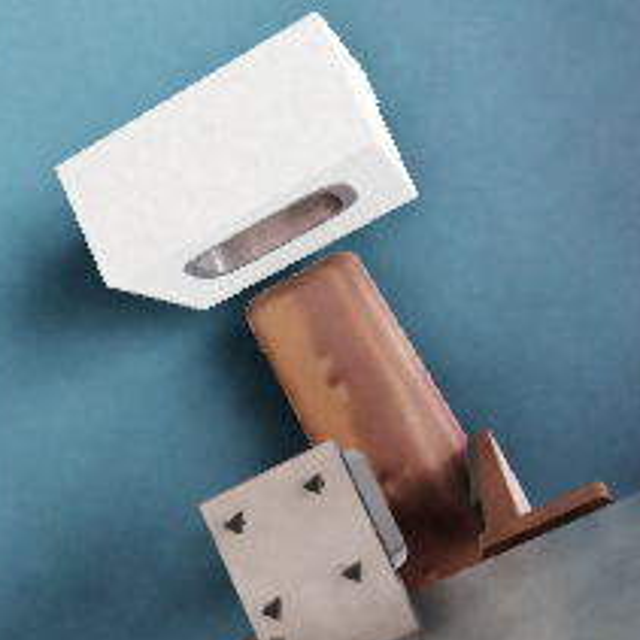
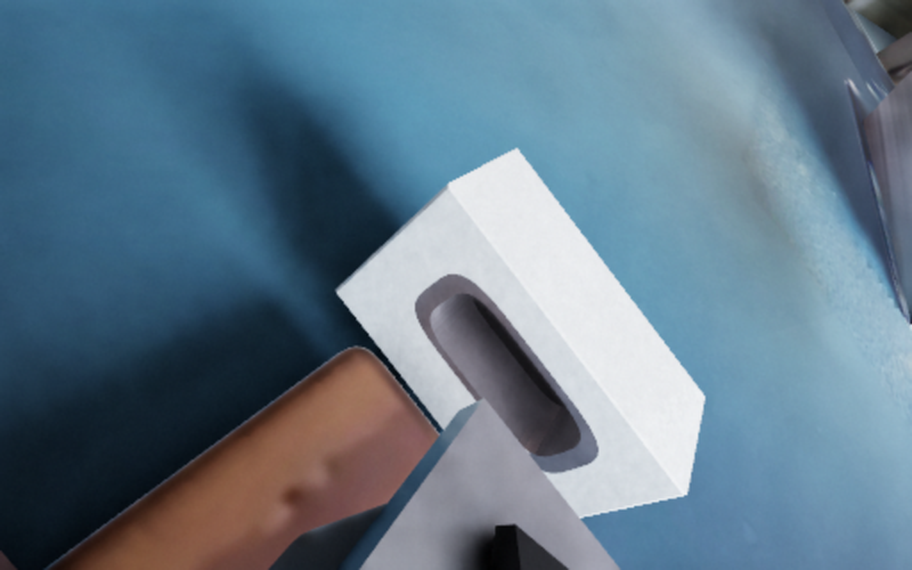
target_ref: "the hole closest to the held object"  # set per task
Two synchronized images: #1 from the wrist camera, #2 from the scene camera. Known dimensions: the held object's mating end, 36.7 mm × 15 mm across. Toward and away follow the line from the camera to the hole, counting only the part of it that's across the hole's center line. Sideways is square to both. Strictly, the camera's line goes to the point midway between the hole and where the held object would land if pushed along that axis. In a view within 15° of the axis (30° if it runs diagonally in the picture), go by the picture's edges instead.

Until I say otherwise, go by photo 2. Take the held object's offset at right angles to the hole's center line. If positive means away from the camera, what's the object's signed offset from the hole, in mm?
+22.5 mm

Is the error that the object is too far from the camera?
Yes

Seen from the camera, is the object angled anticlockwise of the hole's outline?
No

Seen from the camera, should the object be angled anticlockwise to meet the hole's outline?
Yes

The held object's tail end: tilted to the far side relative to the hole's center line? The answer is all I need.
yes

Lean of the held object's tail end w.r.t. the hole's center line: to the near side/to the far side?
far side

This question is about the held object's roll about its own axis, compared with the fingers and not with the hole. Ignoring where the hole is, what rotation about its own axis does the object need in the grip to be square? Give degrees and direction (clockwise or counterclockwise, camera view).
2.2° counterclockwise

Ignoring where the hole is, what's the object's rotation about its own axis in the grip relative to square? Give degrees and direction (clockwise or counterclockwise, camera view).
2.2° clockwise

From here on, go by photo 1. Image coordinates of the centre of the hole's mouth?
(271, 233)

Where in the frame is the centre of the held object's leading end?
(295, 274)

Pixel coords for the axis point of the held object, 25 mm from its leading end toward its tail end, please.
(339, 353)

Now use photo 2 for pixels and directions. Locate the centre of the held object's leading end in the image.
(404, 402)

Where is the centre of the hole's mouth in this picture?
(502, 377)

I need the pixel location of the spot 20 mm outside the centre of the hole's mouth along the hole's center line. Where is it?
(453, 443)

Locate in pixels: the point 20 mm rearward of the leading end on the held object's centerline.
(338, 468)

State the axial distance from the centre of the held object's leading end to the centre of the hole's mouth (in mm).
3.2

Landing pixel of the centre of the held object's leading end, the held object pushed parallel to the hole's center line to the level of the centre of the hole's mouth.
(412, 394)

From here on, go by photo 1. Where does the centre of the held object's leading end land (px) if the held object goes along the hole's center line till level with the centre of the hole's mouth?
(291, 264)

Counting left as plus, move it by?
1.4 mm

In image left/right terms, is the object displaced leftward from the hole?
No

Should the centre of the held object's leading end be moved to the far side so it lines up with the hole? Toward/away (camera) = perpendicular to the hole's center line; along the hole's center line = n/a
no

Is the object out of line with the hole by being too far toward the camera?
No
